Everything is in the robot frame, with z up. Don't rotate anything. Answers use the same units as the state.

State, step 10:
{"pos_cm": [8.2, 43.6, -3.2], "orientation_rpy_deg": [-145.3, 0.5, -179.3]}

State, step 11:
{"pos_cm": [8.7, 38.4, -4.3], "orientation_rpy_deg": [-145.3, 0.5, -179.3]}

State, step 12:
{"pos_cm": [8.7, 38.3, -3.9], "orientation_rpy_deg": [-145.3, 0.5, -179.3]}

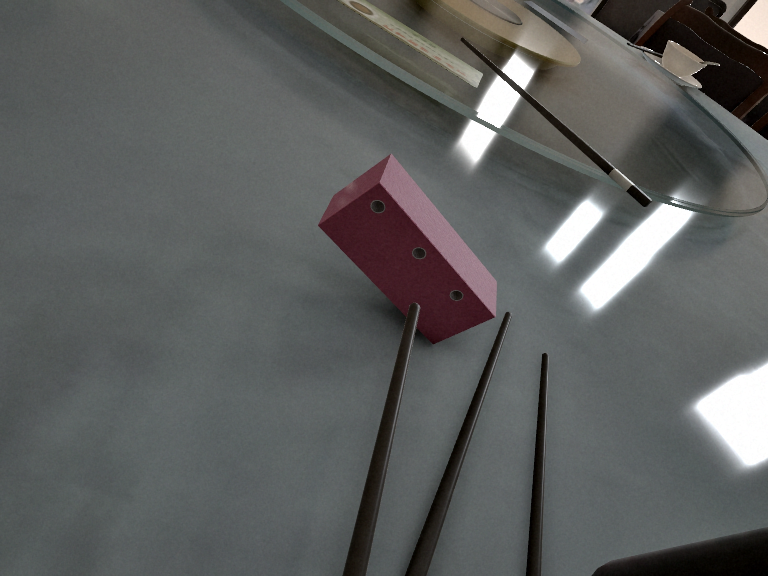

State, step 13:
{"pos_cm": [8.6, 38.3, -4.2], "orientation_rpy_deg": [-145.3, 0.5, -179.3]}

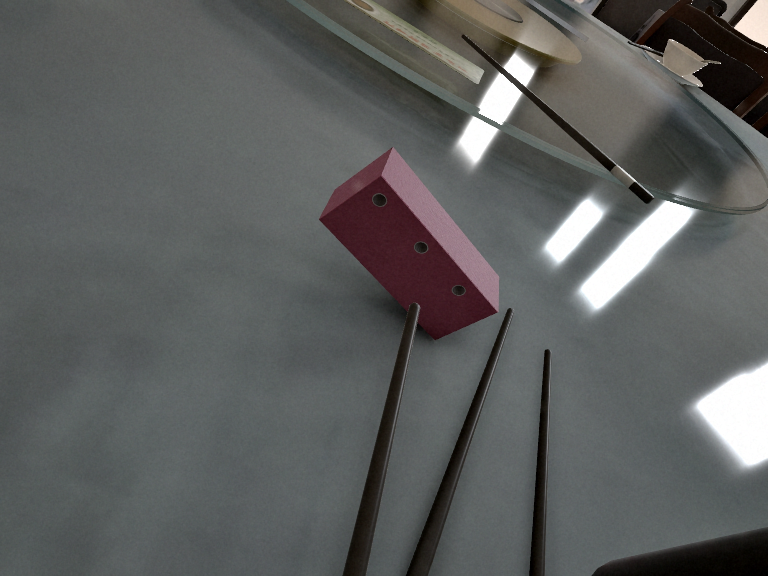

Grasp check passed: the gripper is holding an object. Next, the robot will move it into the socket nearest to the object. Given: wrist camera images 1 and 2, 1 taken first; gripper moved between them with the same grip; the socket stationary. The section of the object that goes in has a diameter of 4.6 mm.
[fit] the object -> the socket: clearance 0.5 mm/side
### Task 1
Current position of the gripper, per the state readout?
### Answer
[8.6, 38.3, -4.2]

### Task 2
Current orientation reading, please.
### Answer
[-145.3, 0.5, -179.3]

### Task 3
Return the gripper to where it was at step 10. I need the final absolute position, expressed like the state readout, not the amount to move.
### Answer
[8.2, 43.6, -3.2]
